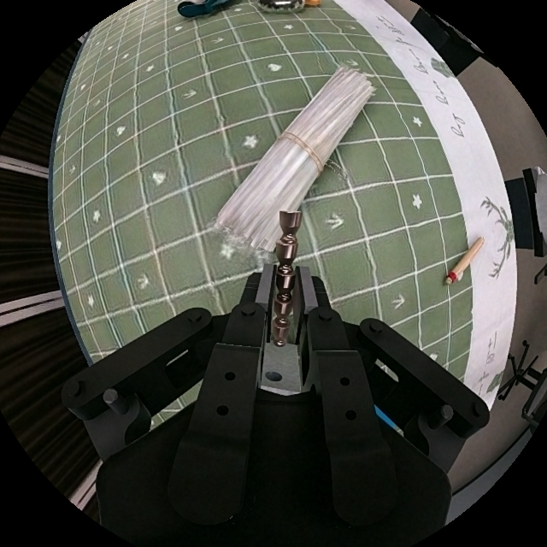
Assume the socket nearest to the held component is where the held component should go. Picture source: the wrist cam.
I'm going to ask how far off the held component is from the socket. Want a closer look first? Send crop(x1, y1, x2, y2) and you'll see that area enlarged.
crop(190, 270, 350, 430)
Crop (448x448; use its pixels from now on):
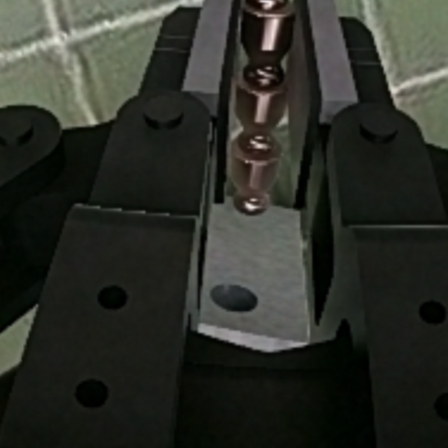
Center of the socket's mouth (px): (234, 297)
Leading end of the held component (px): (250, 205)
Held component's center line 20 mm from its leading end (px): (257, 130)
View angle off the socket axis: 56°
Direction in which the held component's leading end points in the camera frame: [-0.06, 0.94, 0.33]
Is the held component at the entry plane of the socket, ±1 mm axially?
No
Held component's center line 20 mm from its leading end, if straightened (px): (270, 123)
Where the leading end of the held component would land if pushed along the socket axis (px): (224, 304)
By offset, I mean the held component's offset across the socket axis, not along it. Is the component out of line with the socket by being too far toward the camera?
Yes
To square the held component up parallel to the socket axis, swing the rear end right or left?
Right
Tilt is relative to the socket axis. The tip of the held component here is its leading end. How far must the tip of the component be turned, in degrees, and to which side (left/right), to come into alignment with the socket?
7 degrees, left
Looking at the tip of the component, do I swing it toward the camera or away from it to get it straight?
Toward
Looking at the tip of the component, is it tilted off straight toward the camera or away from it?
Away
